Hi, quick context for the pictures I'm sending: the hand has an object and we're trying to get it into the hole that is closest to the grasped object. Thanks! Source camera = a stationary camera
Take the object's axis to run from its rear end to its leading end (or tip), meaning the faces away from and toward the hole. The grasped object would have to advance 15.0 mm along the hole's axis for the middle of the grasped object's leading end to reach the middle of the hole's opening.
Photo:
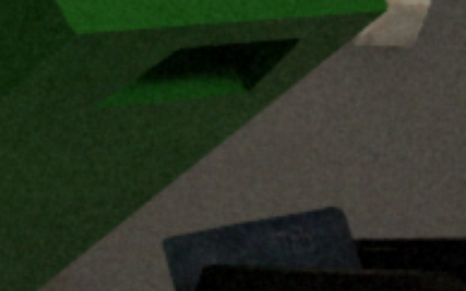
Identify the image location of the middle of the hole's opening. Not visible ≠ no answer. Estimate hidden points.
(207,72)
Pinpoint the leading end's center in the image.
(259,217)
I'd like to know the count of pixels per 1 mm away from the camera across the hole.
2.4
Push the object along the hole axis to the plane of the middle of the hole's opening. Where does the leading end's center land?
(199,109)
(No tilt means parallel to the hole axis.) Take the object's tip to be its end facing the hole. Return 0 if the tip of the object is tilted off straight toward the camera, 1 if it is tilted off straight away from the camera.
0
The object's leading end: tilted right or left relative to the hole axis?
Right
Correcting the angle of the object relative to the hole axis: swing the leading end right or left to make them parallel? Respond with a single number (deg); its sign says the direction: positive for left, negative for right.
15
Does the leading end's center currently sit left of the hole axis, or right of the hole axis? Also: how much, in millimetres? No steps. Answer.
Left, 3.0 mm
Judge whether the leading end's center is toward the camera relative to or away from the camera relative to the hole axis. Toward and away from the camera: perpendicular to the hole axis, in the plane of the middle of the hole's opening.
Away
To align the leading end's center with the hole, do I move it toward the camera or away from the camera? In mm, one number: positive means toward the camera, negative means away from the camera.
12.4
